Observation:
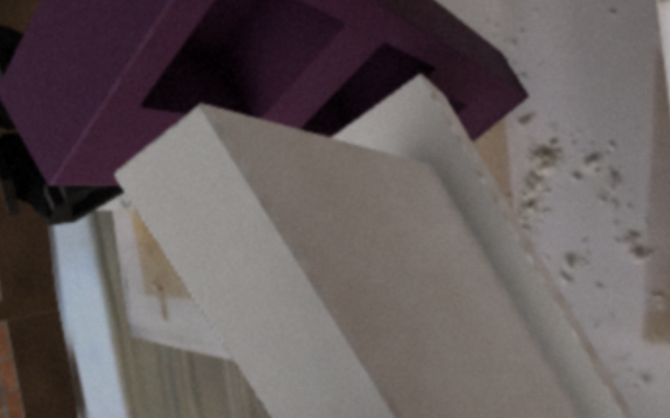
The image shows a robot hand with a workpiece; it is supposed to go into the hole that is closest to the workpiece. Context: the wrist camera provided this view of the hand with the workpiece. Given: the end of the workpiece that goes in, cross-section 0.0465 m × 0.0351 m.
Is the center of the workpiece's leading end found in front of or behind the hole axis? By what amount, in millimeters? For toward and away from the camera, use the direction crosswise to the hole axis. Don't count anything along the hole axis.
behind, 0.6 mm
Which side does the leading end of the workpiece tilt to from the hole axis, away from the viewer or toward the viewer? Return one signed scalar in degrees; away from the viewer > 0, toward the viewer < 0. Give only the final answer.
-6
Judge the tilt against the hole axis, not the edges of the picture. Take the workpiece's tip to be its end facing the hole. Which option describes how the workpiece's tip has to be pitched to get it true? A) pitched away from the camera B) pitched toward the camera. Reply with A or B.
A
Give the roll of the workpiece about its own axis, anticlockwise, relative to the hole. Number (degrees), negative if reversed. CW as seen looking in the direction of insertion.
-12
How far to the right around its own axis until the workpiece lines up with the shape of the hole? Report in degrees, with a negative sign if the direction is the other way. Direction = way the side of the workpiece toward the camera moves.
-12
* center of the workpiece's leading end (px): (386, 116)
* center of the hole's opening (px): (370, 98)
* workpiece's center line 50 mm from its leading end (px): (449, 221)
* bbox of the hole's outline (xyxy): [298, 42, 436, 139]
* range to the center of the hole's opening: 20.5 cm
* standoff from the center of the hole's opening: 9.9 mm
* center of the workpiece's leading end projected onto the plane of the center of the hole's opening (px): (374, 96)
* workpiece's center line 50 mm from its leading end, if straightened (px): (449, 219)
